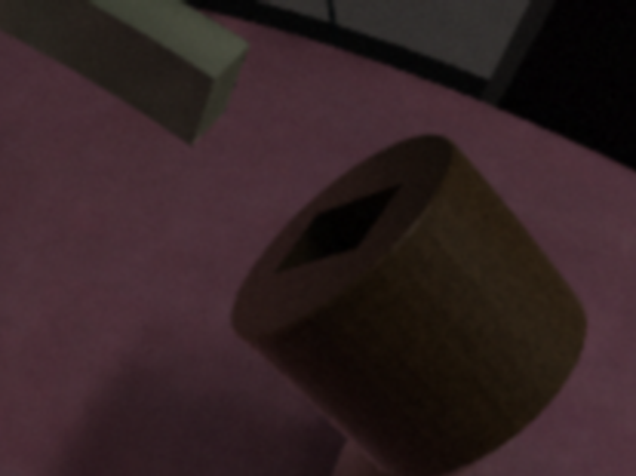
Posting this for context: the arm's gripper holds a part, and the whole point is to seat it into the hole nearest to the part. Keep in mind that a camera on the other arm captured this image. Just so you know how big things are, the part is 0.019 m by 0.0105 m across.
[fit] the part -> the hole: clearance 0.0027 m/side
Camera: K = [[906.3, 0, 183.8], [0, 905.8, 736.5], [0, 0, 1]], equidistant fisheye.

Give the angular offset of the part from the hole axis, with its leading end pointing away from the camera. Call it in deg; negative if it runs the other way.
-19
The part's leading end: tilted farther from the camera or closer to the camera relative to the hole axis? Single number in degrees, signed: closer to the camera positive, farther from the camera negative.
19
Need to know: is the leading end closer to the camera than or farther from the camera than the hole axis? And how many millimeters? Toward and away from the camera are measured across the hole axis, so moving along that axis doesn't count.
1.2 mm closer
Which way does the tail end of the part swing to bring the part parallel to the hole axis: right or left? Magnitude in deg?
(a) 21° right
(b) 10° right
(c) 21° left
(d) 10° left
b
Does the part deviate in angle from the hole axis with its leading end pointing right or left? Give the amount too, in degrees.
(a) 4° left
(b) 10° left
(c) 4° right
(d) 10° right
d
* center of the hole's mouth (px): (335, 229)
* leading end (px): (220, 96)
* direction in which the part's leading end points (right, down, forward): [0.82, 0.55, 0.17]
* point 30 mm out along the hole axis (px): (202, 105)
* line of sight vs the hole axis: 73°
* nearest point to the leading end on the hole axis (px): (206, 108)
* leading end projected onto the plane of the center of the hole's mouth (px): (349, 219)
